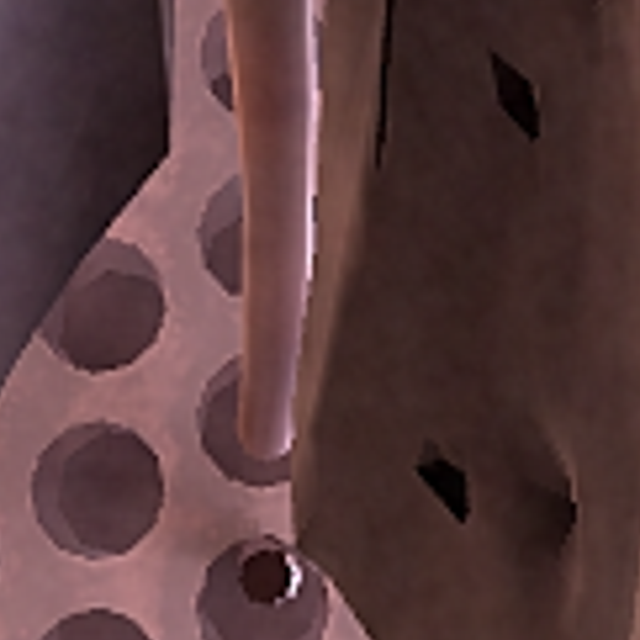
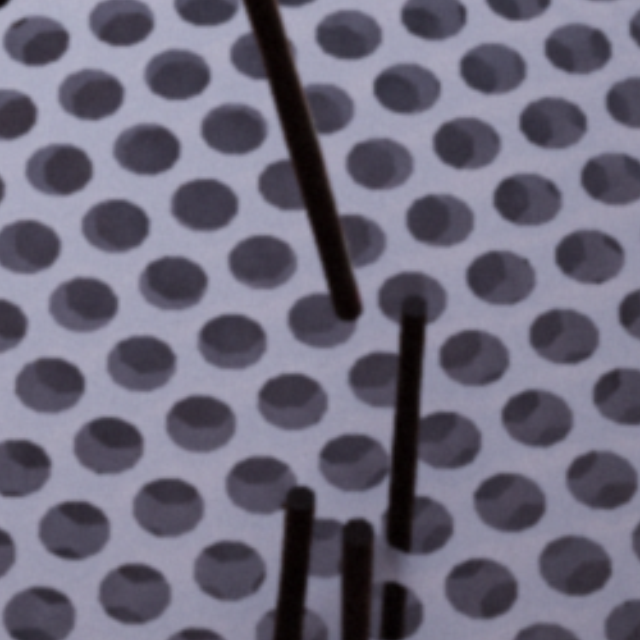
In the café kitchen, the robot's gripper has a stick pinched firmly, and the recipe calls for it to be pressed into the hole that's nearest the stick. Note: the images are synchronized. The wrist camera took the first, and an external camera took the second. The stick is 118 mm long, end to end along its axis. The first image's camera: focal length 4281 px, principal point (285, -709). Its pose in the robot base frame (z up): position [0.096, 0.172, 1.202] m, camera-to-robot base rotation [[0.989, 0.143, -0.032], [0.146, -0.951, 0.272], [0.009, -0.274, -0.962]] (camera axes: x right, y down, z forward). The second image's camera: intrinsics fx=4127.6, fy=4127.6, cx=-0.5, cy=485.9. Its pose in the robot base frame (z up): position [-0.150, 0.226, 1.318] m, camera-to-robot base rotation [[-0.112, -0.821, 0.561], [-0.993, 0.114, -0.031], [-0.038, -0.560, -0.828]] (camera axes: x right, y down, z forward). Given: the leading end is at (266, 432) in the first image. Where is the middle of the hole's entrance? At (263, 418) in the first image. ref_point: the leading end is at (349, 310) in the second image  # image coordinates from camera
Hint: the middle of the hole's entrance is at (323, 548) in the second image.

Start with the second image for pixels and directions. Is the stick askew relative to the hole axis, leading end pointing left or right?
right
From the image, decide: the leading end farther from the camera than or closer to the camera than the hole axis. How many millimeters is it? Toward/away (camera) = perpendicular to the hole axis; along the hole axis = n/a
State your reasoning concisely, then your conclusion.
Leading end at (349, 310), hole at (323, 548)
Gap along the axis ≈ 43.6 mm
Pushed straight in, it lands at (337, 544)
Its miss has a component of 3.7 px farther from the camera
Scale that way ≈ 7.56 px/mm
Offset = 3.7 / 7.56 = 0.5 mm
Answer: 0.5 mm farther
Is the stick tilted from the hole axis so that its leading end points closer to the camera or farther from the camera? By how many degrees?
5 deg farther
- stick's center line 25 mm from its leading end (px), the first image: (256, 301)
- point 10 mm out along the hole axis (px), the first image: (264, 414)
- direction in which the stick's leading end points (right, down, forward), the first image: [0.01, 0.47, 0.88]
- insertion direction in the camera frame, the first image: [-0.01, 0.27, 0.96]
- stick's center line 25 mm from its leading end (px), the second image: (306, 176)
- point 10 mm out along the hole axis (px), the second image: (325, 497)
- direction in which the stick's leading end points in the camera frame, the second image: [0.24, 0.48, 0.84]
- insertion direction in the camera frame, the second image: [0.04, 0.56, 0.83]
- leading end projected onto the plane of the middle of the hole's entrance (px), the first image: (263, 445)
